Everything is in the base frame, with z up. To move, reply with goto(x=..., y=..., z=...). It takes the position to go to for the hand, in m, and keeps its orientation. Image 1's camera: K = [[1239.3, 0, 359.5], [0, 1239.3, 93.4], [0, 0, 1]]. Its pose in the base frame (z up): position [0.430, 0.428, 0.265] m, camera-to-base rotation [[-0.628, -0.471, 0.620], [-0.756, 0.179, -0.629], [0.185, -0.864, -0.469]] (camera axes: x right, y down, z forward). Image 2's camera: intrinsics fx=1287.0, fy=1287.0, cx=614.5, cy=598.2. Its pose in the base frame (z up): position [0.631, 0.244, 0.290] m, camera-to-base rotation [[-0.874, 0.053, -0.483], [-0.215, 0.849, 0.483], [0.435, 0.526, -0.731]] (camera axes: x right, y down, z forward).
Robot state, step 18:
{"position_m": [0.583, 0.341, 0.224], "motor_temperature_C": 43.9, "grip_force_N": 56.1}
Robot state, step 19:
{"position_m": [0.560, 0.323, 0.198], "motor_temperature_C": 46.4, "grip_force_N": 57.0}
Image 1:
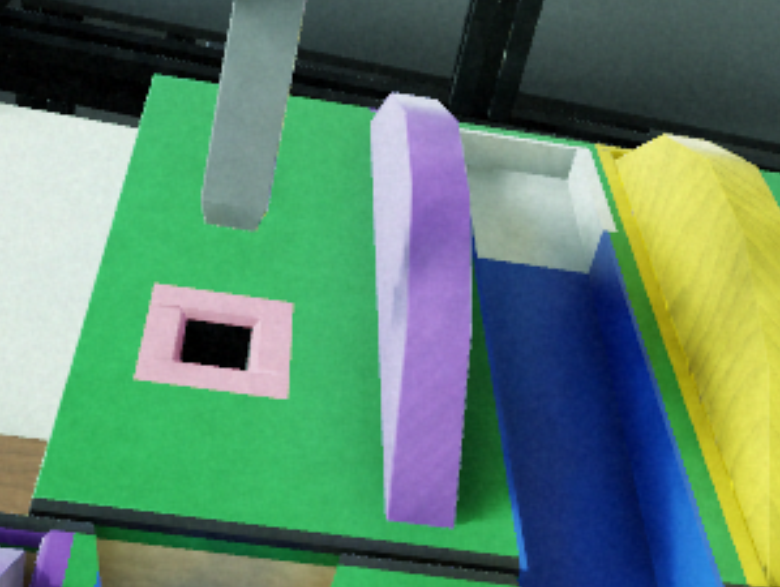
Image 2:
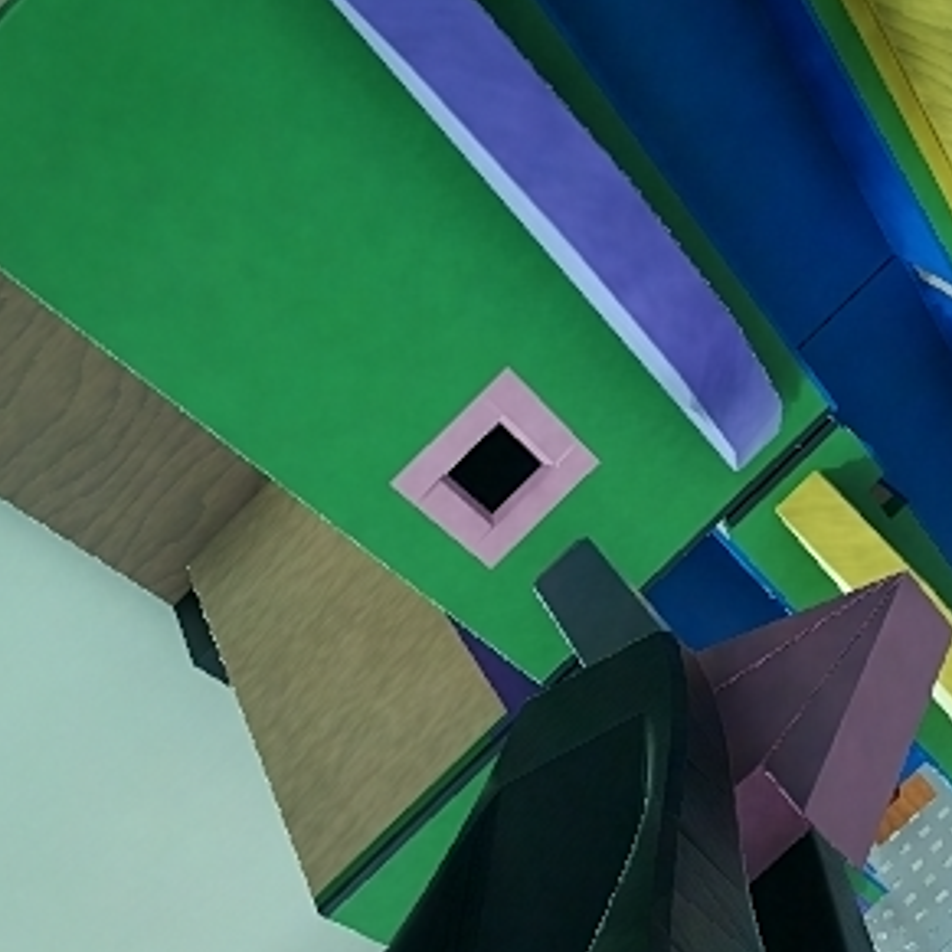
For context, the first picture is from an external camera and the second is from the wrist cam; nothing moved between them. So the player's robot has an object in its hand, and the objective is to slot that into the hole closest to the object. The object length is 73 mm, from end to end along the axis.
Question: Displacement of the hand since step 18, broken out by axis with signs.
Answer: [-0.023, -0.018, -0.026]

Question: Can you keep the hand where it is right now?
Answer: goto(x=0.560, y=0.323, z=0.198)

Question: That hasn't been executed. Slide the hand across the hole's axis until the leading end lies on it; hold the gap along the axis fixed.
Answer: goto(x=0.562, y=0.320, z=0.198)
